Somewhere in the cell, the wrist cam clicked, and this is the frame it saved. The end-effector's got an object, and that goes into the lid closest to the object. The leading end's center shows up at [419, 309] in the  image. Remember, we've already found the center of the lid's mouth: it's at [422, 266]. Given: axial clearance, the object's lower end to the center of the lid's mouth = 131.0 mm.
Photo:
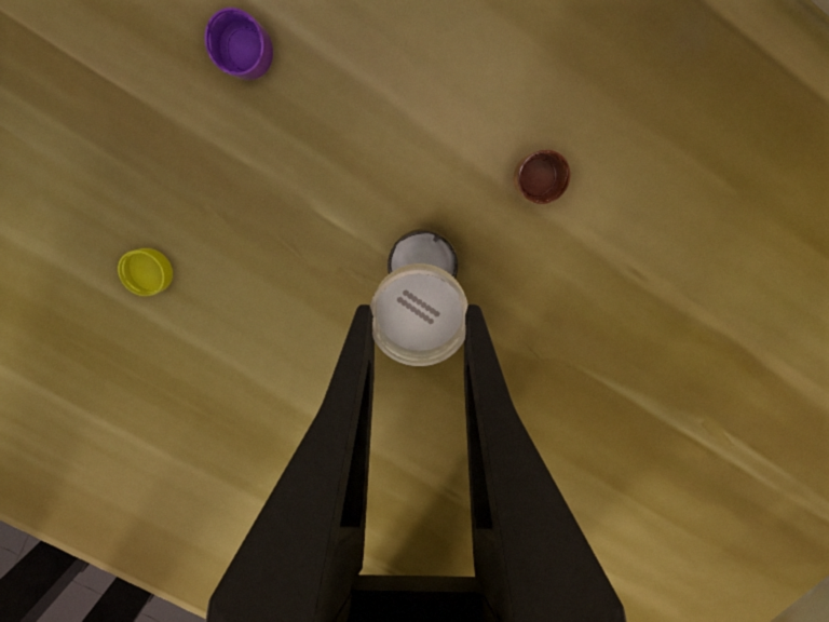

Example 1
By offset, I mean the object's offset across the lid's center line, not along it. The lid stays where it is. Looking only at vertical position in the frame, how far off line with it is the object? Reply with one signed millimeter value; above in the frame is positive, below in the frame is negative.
+13 mm

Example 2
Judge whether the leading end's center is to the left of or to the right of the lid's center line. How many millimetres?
right, 1 mm

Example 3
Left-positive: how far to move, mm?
1 mm
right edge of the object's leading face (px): [466, 309]
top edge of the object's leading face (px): [419, 262]
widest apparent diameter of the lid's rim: 67 px
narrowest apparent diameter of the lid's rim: 65 px
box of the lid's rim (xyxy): [389, 232, 456, 298]
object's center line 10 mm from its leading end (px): [419, 318]
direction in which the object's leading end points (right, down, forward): [0.03, -0.30, 0.95]
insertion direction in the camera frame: [0.04, -0.30, 0.95]
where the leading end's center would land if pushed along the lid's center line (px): [424, 244]
